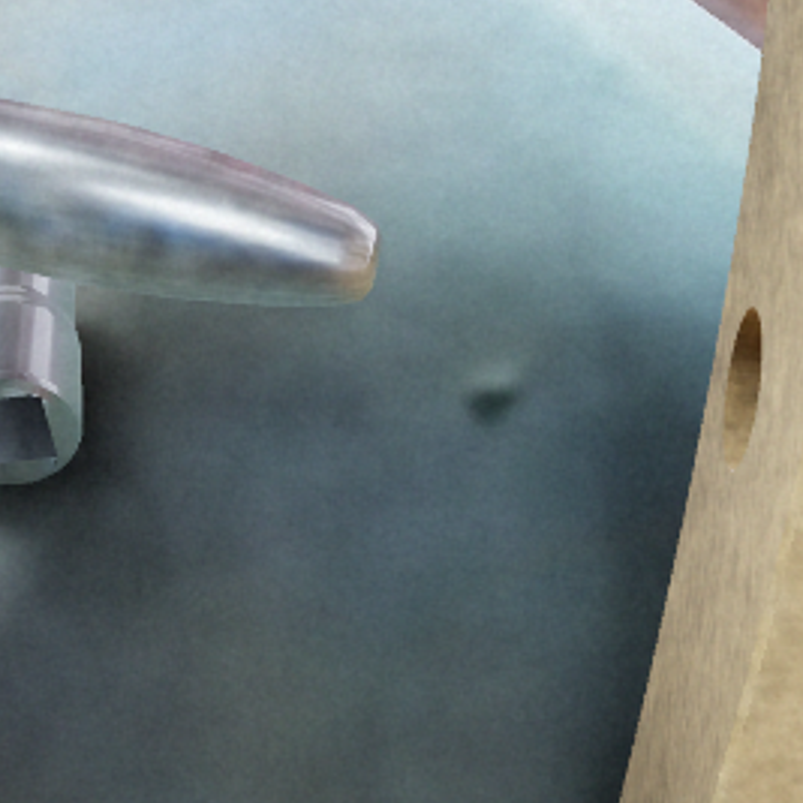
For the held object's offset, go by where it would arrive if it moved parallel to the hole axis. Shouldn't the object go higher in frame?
No
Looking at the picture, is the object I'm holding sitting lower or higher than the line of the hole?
higher
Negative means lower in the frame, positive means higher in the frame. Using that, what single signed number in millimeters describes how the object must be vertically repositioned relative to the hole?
-6.2 mm
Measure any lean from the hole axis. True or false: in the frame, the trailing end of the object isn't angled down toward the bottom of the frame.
True
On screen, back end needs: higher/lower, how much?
Lower, 5°
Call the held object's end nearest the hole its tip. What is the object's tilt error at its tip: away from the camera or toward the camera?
The tip is off by 2° away from the camera.
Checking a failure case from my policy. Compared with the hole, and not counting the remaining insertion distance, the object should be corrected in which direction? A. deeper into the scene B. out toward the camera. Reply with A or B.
B
